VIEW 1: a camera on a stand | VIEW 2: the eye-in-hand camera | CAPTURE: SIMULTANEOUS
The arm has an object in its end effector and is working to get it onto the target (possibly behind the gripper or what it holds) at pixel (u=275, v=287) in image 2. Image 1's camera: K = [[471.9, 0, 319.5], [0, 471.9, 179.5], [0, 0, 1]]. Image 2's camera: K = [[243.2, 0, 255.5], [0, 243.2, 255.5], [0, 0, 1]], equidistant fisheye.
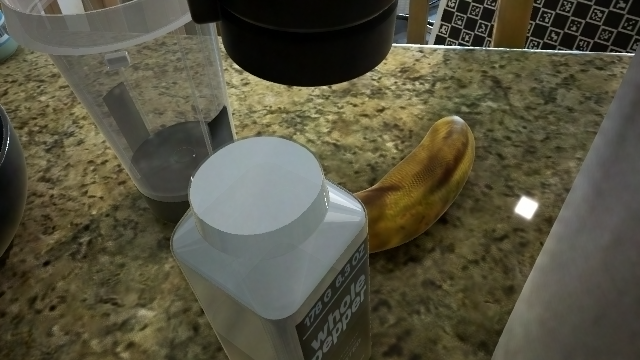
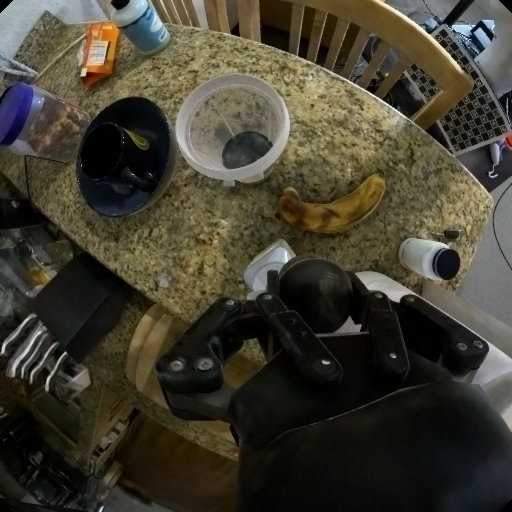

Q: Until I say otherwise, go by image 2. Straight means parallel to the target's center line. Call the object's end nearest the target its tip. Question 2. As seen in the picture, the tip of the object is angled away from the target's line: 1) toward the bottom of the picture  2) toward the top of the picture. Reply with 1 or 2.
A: 2

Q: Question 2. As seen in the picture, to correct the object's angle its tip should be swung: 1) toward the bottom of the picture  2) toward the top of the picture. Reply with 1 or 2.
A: 1

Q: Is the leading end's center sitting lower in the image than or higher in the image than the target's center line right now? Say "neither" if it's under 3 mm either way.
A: higher

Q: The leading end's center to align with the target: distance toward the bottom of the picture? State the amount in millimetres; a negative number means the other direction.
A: 12.8

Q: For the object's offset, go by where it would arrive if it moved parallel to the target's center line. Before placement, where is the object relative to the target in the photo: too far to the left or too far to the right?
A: It's too far to the right.

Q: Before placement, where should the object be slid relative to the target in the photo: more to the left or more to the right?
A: It should be slid more to the left.

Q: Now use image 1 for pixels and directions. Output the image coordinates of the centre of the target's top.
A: (255, 179)

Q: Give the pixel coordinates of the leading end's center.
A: (307, 34)

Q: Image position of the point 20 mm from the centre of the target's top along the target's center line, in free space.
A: (241, 130)

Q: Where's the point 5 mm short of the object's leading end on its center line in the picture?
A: (307, 17)

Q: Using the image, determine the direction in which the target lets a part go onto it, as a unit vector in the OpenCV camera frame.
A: [0.08, 0.68, 0.73]

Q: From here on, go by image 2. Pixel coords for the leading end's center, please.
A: (307, 284)

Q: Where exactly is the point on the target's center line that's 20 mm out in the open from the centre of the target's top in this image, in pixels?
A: (274, 293)

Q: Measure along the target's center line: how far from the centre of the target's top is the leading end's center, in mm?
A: 36.9 mm

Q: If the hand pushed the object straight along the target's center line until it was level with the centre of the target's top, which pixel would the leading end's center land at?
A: (303, 273)

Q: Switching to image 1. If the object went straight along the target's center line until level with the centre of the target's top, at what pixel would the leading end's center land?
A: (318, 133)
